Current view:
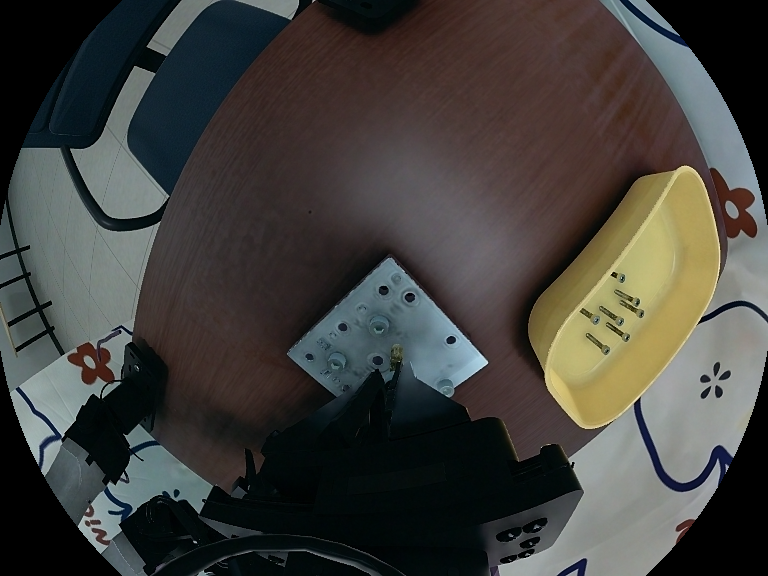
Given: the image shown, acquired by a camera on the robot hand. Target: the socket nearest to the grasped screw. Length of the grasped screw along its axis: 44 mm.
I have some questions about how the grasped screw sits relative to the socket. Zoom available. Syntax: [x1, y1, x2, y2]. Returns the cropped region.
[340, 300, 440, 400]
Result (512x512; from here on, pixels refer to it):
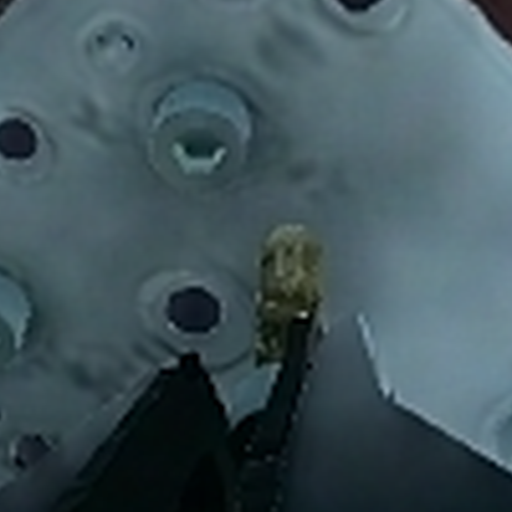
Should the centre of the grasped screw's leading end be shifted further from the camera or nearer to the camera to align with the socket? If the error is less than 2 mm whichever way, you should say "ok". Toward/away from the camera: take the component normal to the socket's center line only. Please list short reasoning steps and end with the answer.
Leading end at [290, 246], socket at [193, 312]
Gap along the axis ≈ 9.4 mm
Pushed straight in, it lands at [292, 212]
Its miss has a component of 109.9 px nearer to the camera
Scale that way ≈ 6.02 px/mm
Offset = 109.9 / 6.02 = 18.3 mm
So: further
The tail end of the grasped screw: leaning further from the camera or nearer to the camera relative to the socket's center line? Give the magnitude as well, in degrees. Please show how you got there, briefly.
Leading end at [290, 246]
20 mm back along its center line: [288, 330]
If it were straight, that would be at [286, 331]
The difference has a component of 1.3 px nearer to the camera
At about 6.91 px/mm, that's 1.3 / 6.91 = 0.2 mm
Its tail end leans asin(0.2 / 20) = 1° that way, so its leading end points further from the camera
So: nearer, 1°
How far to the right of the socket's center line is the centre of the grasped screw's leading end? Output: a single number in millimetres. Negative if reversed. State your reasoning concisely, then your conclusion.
Leading end at [290, 246], socket at [193, 312]
Gap along the axis ≈ 9.4 mm
Pushed straight in, it lands at [292, 212]
Its miss has a component of 87.2 px to the right
Scale that way ≈ 7.12 px/mm
Offset = 87.2 / 7.12 = 12.2 mm
So: 12.2
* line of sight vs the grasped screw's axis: 30°
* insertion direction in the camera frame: [0.07, -0.30, 0.95]
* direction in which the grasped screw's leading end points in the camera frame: [0.05, -0.30, 0.95]
